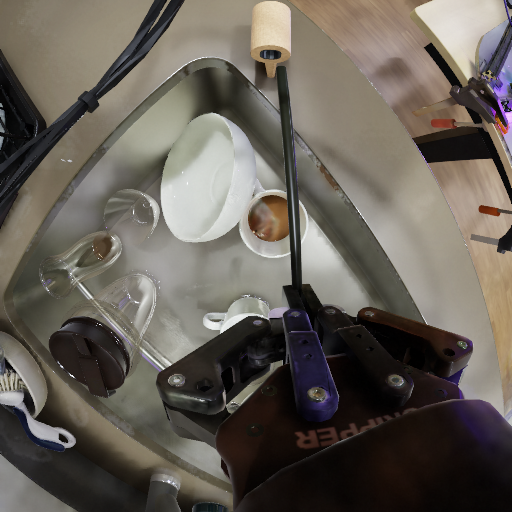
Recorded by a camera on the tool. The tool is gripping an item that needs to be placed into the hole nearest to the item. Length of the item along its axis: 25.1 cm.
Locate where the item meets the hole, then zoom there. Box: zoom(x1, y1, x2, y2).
zoom(230, 30, 330, 130)
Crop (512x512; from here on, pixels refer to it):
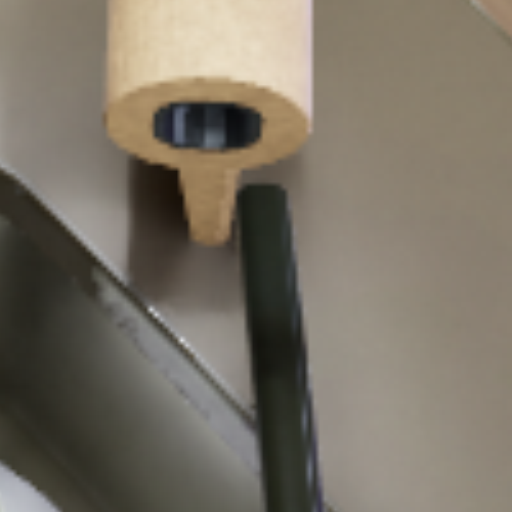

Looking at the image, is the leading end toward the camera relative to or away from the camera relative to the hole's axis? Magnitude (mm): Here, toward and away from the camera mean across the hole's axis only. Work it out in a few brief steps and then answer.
Leading end at (260, 194), hole at (207, 126)
Gap along the axis ≈ 7.0 mm
Pushed straight in, it lands at (260, 155)
Its miss has a component of 27.2 px away from the camera
Scale that way ≈ 3.19 px/mm
Offset = 27.2 / 3.19 = 8.5 mm
Answer: 8.5 mm away

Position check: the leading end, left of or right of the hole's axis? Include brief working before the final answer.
Leading end at (260, 194), hole at (207, 126)
Gap along the axis ≈ 7.0 mm
Pushed straight in, it lands at (260, 155)
Its miss has a component of 53.7 px right
Scale that way ≈ 7.1 px/mm
Offset = 53.7 / 7.1 = 7.6 mm
Answer: right

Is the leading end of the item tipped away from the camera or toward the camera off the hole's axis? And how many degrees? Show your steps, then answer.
If it were straight, the item would be seen about 63° from end-on
It's seen about 50° from end-on
Its back end leans 63 - 50 = 13° toward the camera, so its leading end points away from the camera
Answer: 13° away

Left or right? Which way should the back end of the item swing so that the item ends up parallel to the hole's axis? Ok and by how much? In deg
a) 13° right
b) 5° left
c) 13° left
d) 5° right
b

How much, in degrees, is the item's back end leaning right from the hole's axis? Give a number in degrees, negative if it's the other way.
5
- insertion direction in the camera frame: [0.03, -0.97, -0.23]
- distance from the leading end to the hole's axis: 11.4 mm
